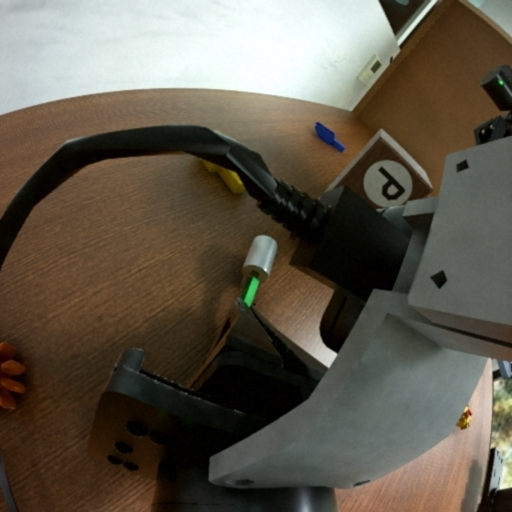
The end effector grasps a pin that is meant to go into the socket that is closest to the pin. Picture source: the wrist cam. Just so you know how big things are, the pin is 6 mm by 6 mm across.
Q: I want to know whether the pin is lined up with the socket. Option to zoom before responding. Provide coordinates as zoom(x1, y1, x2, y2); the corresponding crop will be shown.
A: zoom(190, 230, 290, 330)
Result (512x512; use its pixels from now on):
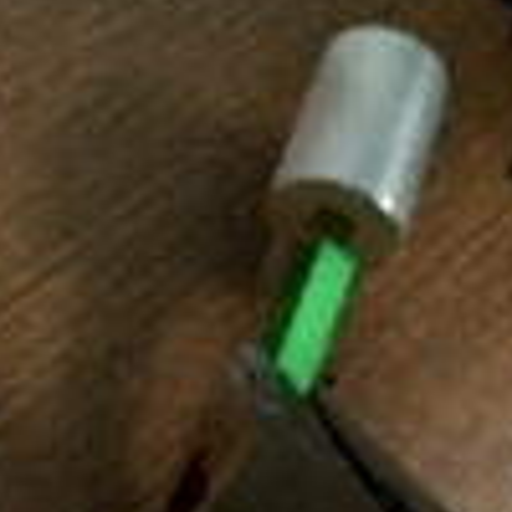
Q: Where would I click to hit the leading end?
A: (329, 243)
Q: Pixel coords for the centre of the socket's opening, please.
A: (333, 226)
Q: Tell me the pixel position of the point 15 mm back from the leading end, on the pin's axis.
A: (293, 337)
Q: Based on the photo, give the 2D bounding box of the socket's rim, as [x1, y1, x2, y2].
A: [299, 200, 367, 251]
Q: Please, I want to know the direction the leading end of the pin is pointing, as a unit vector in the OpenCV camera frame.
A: [0.29, -0.74, 0.61]
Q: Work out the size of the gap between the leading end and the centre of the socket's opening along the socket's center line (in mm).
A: 0 mm
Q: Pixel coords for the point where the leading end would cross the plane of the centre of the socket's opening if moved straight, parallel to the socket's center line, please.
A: (330, 241)
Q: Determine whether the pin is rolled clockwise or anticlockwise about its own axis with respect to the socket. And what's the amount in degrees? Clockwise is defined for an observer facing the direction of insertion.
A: Unclear from this view: probably between 46 degrees clockwise and 5 degrees clockwise. I'd look again from closer, or from another side.
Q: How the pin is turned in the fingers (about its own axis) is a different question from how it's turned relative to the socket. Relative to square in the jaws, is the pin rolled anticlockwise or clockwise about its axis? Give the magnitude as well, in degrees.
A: Can't tell exactly from this view: somewhere between 46 degrees clockwise and 4 degrees clockwise. I'd look again from closer, or from another side.
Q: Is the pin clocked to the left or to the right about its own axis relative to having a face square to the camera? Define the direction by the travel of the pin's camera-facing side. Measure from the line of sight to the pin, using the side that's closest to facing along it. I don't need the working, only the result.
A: right
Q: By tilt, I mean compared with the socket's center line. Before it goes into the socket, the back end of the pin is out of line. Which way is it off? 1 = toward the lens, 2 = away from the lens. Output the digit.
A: 2
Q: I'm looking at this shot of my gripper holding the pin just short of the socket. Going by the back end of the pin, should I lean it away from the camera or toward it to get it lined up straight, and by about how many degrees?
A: Toward the camera, 5°
